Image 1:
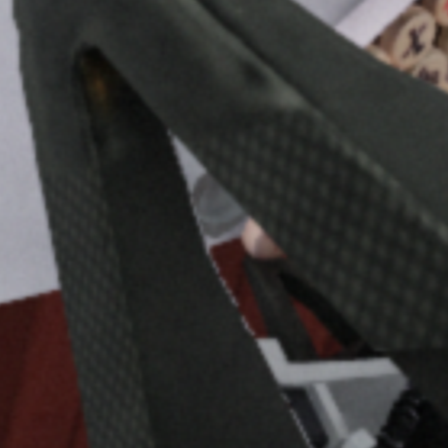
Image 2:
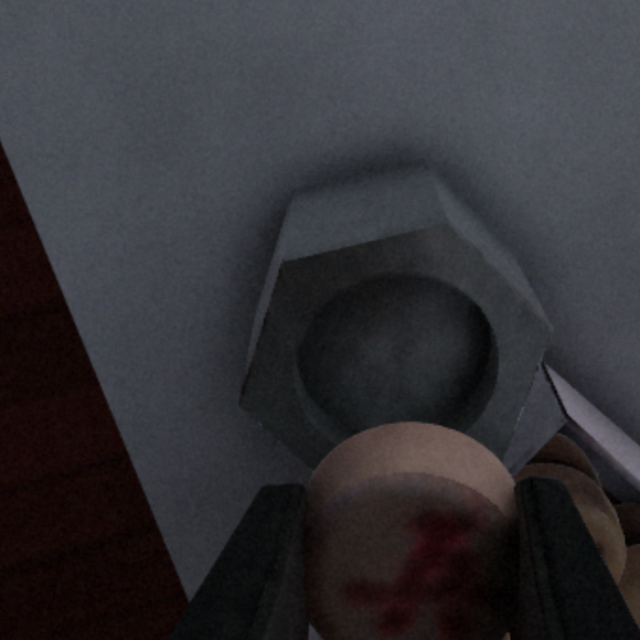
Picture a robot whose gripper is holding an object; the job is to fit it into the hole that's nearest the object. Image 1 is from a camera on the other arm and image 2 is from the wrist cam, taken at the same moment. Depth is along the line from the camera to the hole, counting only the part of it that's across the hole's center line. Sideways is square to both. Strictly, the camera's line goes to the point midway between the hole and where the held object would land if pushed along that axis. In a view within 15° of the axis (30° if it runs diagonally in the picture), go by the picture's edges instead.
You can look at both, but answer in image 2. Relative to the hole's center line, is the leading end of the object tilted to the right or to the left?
right
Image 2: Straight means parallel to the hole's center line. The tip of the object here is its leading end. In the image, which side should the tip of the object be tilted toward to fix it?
Left
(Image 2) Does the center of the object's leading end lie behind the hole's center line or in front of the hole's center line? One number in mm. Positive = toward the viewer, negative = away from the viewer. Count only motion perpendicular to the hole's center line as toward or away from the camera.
-6
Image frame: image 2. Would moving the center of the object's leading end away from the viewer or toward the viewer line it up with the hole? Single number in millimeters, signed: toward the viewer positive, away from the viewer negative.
6
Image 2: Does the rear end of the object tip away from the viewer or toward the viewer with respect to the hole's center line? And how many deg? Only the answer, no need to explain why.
toward, 1.0°
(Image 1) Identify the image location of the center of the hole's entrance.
(230, 193)
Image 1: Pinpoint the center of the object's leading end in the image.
(270, 220)
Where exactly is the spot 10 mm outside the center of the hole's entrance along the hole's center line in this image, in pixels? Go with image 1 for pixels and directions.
(243, 205)
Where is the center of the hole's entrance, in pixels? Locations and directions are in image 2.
(397, 368)
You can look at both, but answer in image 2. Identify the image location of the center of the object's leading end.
(411, 514)
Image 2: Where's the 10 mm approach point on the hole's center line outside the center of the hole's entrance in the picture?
(403, 408)
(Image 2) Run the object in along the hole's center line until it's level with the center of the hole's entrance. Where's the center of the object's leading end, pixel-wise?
(397, 407)
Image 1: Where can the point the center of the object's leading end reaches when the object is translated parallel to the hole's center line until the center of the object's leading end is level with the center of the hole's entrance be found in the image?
(241, 192)
